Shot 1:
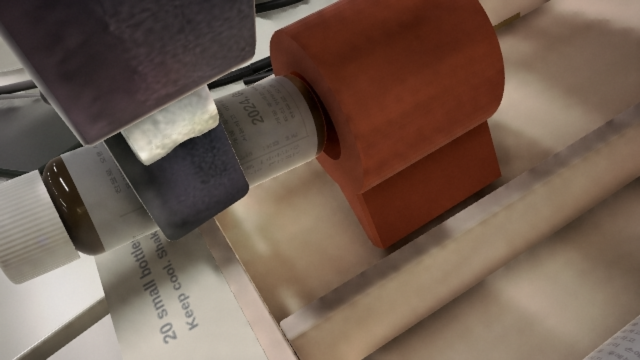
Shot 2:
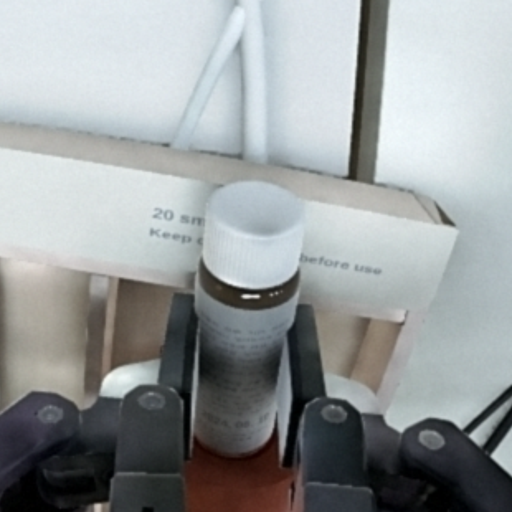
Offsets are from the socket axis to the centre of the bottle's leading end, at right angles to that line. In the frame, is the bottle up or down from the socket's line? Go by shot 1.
It's up from the line in the frame.
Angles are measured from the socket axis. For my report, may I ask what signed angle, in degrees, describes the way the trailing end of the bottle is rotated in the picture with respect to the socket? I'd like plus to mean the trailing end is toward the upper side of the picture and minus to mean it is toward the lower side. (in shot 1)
+5°
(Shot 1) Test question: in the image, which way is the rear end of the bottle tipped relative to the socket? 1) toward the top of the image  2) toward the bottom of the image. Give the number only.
1
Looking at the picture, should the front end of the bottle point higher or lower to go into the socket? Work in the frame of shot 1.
higher
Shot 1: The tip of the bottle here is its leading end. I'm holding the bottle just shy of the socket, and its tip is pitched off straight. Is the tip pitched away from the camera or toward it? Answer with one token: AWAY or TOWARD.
AWAY
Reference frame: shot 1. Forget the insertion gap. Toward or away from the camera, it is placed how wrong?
Too much toward the camera
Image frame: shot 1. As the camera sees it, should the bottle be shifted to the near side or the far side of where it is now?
the far side
